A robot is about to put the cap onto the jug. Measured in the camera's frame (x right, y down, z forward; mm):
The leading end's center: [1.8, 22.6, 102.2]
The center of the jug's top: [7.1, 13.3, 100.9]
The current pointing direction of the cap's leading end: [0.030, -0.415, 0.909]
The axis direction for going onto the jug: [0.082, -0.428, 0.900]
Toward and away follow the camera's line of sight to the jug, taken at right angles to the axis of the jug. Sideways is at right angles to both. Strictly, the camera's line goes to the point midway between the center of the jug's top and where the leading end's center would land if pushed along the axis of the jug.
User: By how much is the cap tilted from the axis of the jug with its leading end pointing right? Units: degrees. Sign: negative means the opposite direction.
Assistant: -3.0

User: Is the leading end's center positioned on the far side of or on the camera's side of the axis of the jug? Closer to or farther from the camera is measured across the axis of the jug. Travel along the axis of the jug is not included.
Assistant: Far side

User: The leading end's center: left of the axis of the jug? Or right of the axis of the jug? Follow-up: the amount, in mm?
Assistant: Left, 5 mm

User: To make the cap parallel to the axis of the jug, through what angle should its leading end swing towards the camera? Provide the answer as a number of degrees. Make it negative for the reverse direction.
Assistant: 1.0
